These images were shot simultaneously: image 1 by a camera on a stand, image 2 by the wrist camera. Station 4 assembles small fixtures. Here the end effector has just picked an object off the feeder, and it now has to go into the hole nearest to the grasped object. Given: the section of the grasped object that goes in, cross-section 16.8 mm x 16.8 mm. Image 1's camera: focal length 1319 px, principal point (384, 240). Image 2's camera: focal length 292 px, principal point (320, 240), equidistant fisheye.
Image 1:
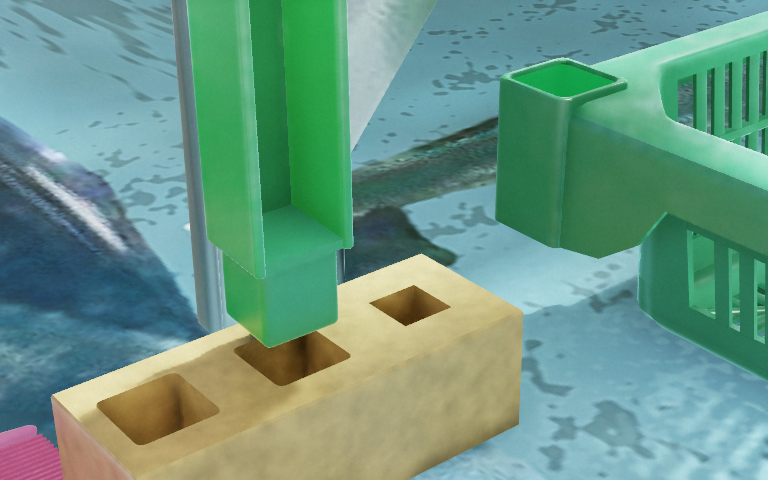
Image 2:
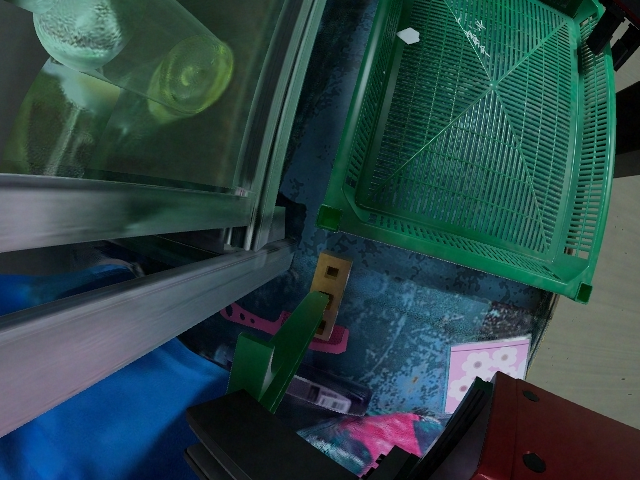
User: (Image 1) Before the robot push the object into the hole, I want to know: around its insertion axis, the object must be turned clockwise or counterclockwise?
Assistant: Counterclockwise

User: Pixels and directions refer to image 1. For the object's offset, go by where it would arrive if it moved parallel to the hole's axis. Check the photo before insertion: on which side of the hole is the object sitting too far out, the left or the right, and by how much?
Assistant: The left, 1 mm

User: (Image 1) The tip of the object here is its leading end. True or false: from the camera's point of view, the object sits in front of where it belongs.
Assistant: False

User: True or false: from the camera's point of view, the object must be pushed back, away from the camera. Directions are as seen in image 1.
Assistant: False
